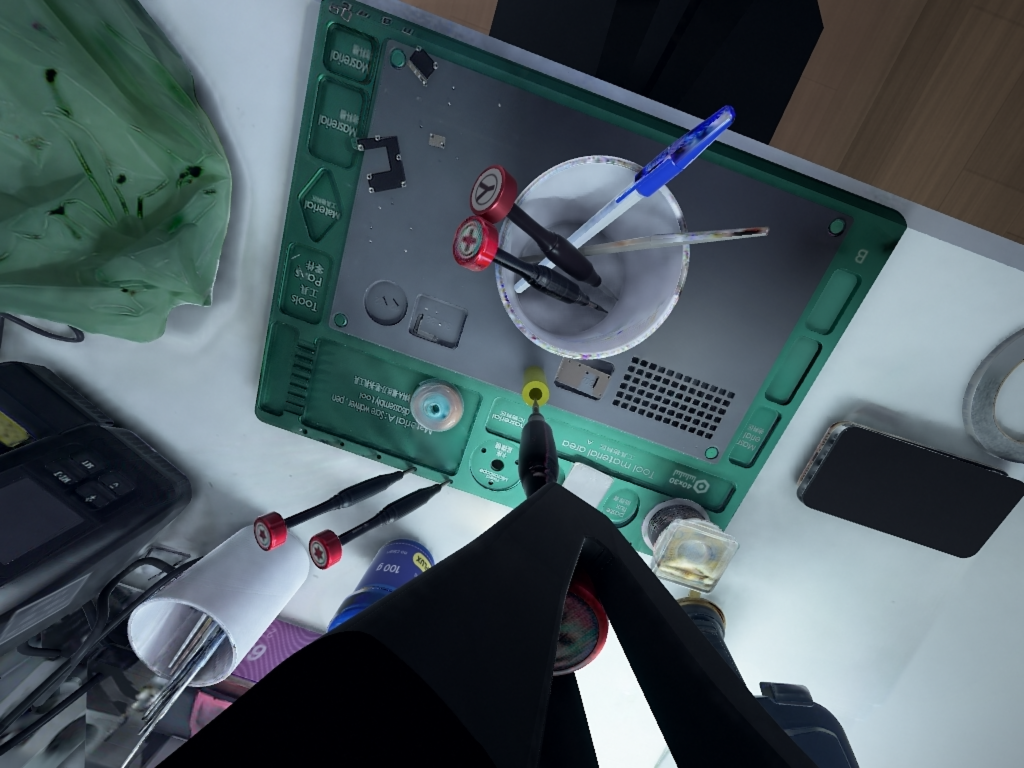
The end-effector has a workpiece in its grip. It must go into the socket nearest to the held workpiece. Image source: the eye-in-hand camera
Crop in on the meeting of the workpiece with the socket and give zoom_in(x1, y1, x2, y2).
zoom_in(460, 340, 560, 440)
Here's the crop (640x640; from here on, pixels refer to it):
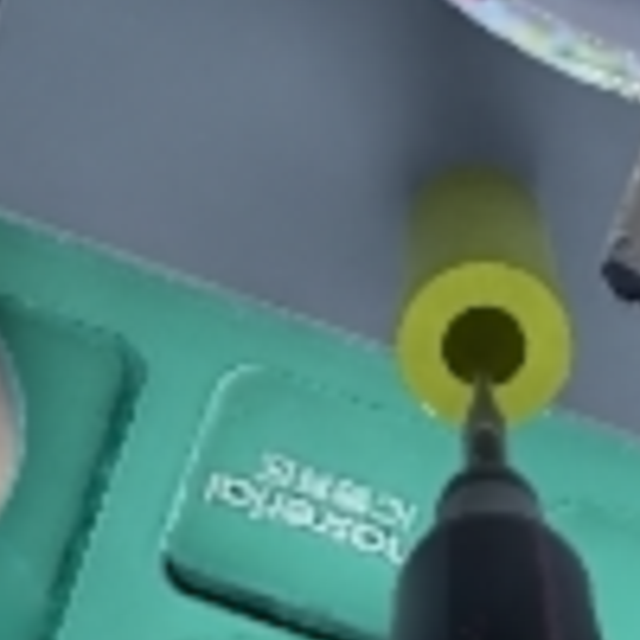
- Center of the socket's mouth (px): (484, 347)
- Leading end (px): (482, 376)
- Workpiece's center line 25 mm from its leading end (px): (486, 466)
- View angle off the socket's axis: 15.2 degrees
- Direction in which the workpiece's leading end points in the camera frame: [0.06, -0.22, 0.97]
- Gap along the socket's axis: 16 mm
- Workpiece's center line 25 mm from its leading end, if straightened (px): (489, 470)
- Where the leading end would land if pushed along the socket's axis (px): (479, 329)
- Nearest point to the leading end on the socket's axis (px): (488, 395)

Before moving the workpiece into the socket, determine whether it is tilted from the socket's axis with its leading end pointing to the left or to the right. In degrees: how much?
Right, 0.4 degrees

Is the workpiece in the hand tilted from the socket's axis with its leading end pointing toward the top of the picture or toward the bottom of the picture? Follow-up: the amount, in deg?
Down, 0.6 degrees

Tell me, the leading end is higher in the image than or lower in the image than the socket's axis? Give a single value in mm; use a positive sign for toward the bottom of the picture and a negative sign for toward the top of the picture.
-2

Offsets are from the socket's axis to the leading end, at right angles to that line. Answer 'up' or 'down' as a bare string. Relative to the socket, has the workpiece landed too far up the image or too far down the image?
up
